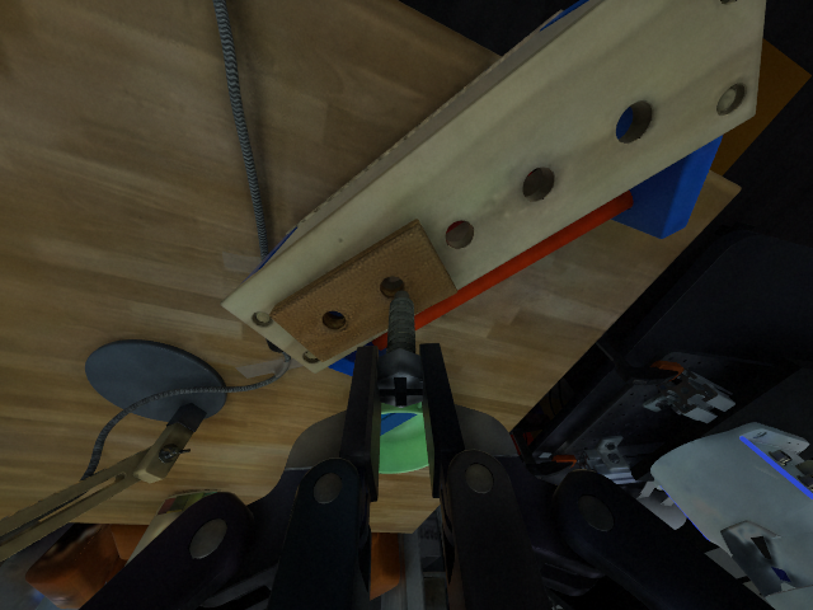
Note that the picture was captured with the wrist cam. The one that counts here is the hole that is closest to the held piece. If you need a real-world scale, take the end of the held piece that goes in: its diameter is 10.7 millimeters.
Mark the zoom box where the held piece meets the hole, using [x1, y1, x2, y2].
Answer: [330, 260, 460, 390]
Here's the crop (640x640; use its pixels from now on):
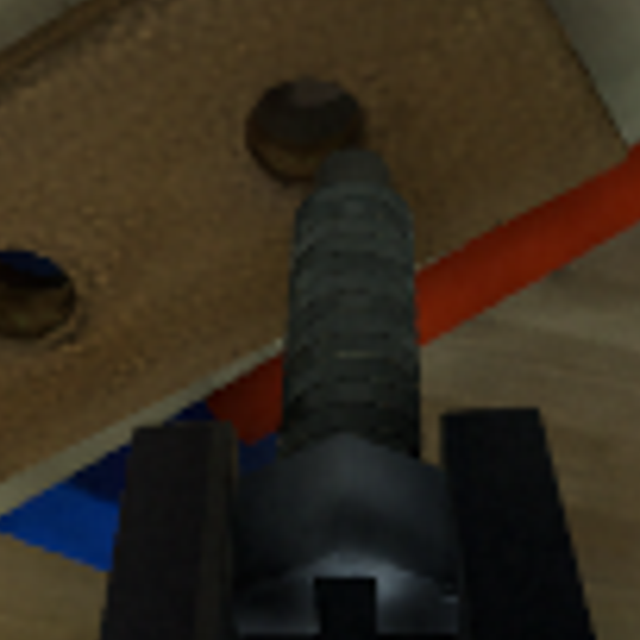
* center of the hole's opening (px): (306, 135)
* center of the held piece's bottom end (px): (353, 176)
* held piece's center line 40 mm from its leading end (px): (349, 512)
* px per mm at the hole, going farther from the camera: 8.7
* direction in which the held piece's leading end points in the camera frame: [-0.01, -0.63, 0.78]
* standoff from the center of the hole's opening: 7.9 mm
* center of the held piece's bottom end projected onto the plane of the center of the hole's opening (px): (349, 135)
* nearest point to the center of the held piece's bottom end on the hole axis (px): (309, 176)

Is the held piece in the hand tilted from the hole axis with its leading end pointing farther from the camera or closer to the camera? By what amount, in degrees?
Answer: closer, 5°
